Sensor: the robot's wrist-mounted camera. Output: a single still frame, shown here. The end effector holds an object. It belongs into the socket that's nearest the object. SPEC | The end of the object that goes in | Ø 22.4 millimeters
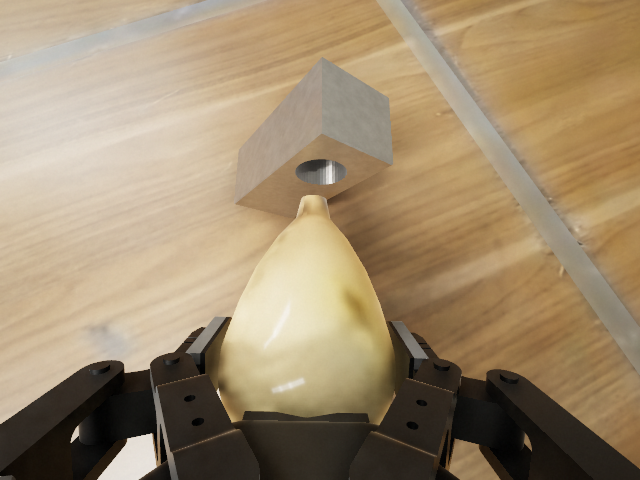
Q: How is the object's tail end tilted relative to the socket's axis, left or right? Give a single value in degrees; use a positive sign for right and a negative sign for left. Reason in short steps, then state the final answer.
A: Leading end at (313,198)
50 mm back along its center line: (309,306)
If it were straight, that would be at (312,306)
The difference has a component of 2.5 px left
At about 2.34 px/mm, that's 2.5 / 2.34 = 1.1 mm
Its tail end leans asin(1.1 / 50) = 1° that way, so its leading end points right
So: -1
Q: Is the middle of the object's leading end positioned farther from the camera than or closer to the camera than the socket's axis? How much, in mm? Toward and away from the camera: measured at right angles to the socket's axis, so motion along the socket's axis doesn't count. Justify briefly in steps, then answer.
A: Leading end at (313,198), socket at (321,172)
Gap along the axis ≈ 8.3 mm
Pushed straight in, it lands at (314,182)
Its miss has a component of 9.5 px farther from the camera
Scale that way ≈ 1.02 px/mm
Offset = 9.5 / 1.02 = 9.3 mm
So: farther, 9.3 mm
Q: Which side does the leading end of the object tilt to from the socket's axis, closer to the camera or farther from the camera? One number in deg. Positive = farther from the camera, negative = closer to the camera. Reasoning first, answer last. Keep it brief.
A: If it were straight, the object would be seen about 66° from end-on
It's seen about 66° from end-on
Its tail end leans 66 - 66 = 0°
So: 0
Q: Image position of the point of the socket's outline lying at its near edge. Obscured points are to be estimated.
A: (321,159)
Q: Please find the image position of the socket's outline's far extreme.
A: (320,184)
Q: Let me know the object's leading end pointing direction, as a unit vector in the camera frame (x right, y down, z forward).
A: [0.03, -0.96, 0.29]
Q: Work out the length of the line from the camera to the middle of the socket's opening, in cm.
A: 15.0 cm
